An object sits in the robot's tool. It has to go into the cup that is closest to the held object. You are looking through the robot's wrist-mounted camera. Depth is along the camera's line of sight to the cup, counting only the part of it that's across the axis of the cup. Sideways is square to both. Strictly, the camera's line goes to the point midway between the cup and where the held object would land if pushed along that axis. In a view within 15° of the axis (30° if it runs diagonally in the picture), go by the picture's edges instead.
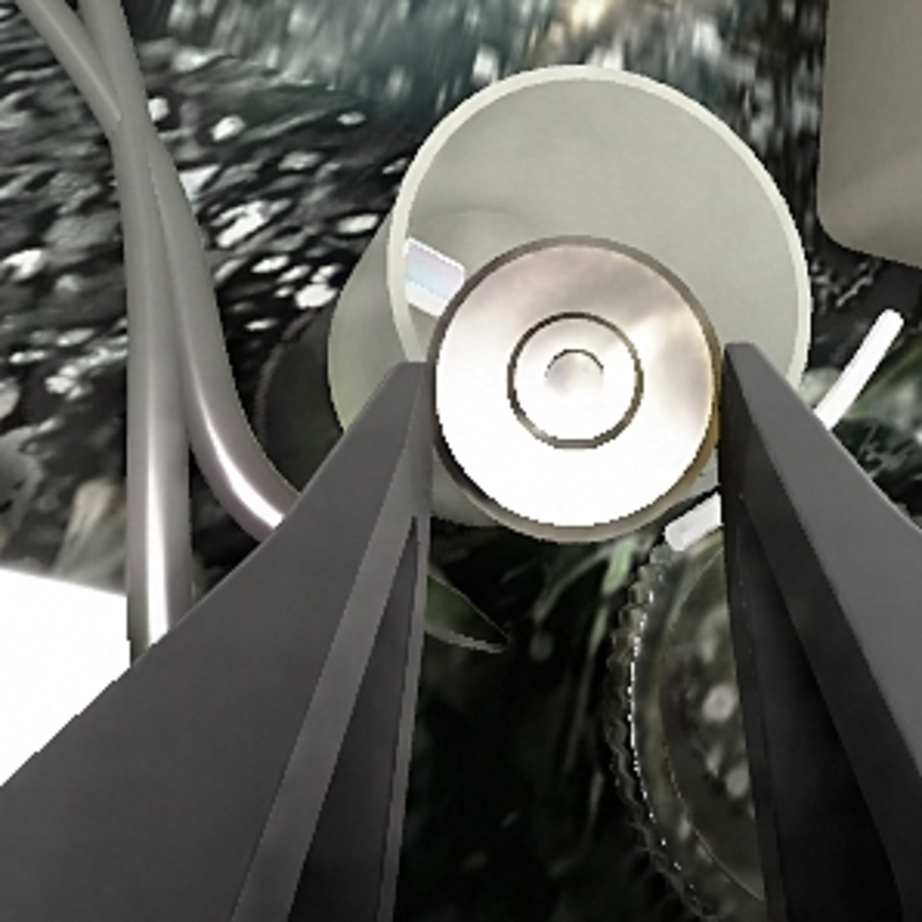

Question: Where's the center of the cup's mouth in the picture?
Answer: (611, 274)

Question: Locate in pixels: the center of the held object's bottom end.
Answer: (574, 388)

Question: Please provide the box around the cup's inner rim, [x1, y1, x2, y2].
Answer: [404, 78, 798, 492]

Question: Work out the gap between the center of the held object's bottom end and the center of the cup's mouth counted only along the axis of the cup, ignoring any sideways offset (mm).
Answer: 25 mm

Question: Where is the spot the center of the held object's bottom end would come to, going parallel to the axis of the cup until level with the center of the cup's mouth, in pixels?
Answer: (501, 426)

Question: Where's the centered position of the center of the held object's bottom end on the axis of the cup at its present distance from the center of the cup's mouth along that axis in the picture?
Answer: (694, 217)

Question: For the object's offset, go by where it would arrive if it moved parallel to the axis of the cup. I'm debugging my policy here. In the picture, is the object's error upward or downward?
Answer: Downward

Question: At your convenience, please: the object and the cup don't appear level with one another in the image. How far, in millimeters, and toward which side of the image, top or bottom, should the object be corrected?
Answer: Toward the top, 9 mm

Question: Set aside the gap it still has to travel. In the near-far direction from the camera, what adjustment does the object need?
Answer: Move it farther from the camera.

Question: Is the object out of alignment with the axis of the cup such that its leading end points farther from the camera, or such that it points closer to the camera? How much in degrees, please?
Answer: Farther, 18°

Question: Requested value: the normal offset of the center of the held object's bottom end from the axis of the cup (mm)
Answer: 25 mm
